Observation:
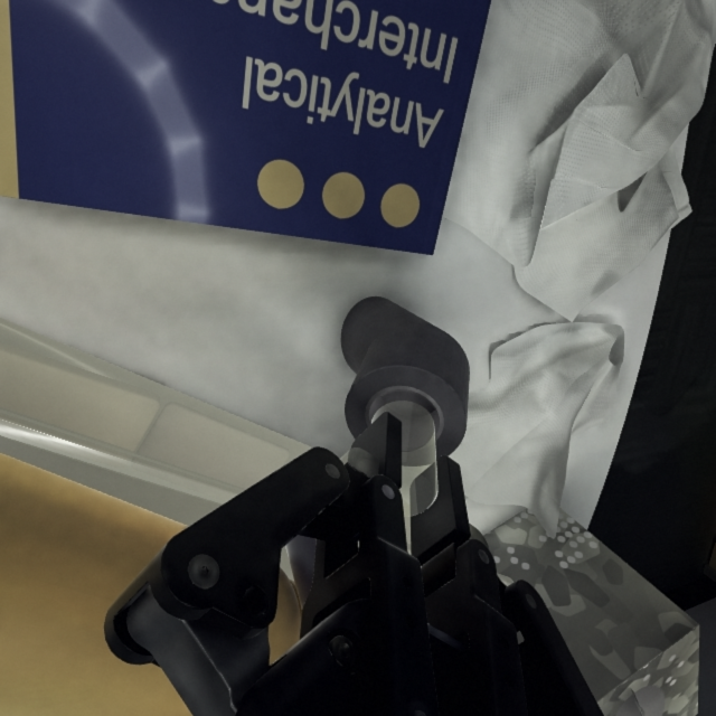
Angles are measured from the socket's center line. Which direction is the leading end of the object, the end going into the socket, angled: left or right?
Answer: left
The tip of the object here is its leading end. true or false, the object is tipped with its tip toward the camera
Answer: false
